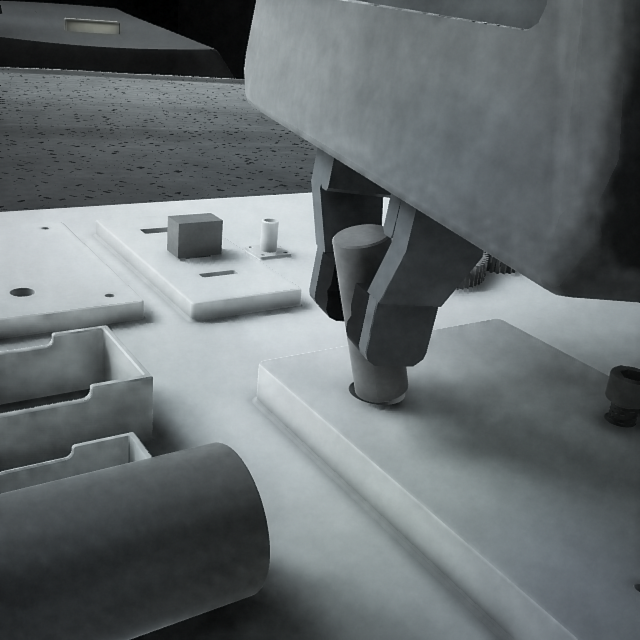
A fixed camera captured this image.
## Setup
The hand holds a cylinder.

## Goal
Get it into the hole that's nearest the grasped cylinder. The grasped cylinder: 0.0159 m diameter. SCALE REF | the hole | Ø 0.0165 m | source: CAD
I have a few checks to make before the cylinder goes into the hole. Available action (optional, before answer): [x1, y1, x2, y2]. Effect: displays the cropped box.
[220, 160, 530, 470]
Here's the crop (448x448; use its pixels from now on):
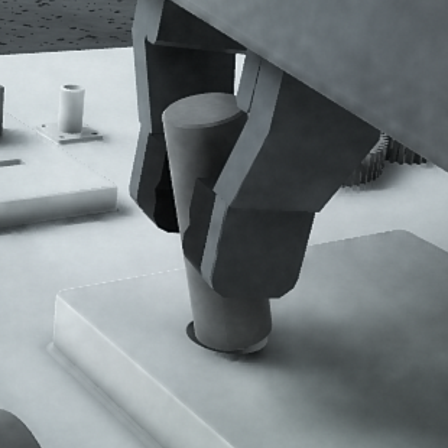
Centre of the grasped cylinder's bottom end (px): (233, 330)
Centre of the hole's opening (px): (226, 333)
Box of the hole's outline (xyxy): [186, 315, 266, 353]
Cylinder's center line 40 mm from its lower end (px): (210, 153)
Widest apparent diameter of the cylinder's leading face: 78 px
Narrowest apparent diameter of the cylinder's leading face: 42 px
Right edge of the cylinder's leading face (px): (272, 328)
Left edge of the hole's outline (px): (186, 328)
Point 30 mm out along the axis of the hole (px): (244, 200)
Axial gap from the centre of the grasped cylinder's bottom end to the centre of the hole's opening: 2.6 mm
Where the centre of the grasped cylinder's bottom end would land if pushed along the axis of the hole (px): (232, 341)
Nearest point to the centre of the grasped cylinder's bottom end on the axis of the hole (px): (228, 322)
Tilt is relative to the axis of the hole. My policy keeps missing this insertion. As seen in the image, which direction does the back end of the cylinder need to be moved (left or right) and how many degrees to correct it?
Right, 12.9 degrees
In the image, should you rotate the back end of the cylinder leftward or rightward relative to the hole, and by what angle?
Rightward, 12.9°
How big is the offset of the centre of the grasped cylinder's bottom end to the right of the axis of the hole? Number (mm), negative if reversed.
1.3
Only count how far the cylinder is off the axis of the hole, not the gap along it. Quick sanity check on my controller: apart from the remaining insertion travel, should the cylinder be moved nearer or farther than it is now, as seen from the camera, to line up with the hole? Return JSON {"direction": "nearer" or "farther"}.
{"direction": "farther"}
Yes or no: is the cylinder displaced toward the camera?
Yes
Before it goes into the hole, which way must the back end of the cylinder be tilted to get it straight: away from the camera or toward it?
The back end must be tilted 6.9° away from the camera.
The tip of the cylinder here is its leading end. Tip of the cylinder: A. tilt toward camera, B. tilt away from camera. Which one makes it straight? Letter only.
A
